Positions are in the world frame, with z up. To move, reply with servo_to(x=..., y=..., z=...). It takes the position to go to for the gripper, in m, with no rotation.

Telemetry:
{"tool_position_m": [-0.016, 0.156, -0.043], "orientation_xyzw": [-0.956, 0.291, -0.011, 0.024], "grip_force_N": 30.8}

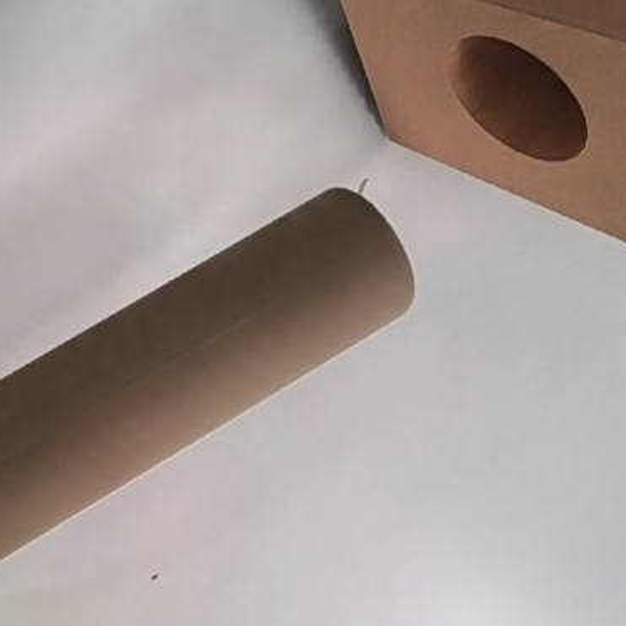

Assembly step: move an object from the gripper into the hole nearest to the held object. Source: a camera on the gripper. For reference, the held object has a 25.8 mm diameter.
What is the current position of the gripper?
[-0.016, 0.156, -0.043]
